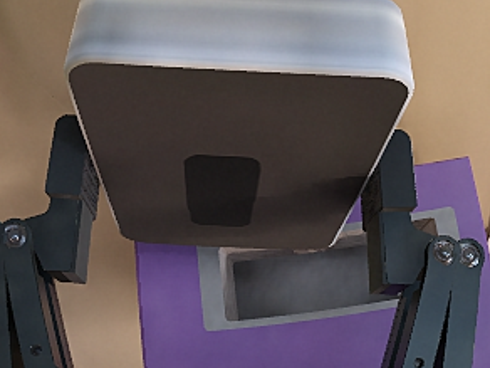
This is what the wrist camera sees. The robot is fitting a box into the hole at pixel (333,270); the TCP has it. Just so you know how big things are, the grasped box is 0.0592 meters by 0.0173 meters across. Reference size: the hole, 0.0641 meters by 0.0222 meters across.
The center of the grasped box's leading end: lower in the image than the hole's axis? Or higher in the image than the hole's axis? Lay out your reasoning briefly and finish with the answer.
Leading end at (227, 220), hole at (333, 270)
Gap along the axis ≈ 5.9 mm
Pushed straight in, it lands at (229, 223)
Its miss has a component of 48.3 px toward the top of the picture
Scale that way ≈ 3.36 px/mm
Offset = 48.3 / 3.36 = 14.4 mm
Final answer: Higher

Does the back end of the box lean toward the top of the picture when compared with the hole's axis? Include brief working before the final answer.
Leading end at (227, 220)
50 mm back along its center line: (233, 136)
If it were straight, that would be at (198, 174)
The difference has a component of 38.7 px toward the top of the picture
At about 4.5 px/mm, that's 38.7 / 4.5 = 8.6 mm
Its back end leans asin(8.6 / 50) = 10° that way, so its leading end points toward the bottom of the picture
Final answer: Yes

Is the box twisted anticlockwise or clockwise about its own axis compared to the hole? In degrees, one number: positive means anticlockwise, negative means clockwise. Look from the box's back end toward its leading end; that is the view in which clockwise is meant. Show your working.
Across its leading end, its midline runs from (133, 214) to (321, 222)
Matched to the hole, that would run from (132, 224) to (320, 212)
So it's rolled about 7° clockwise
Final answer: -7
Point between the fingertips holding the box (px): (232, 153)
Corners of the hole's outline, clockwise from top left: (218, 247), (434, 216), (448, 289), (225, 322)
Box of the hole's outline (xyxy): [218, 216, 448, 322]
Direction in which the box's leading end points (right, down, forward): [-0.09, 0.61, 0.79]
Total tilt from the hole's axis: 13°
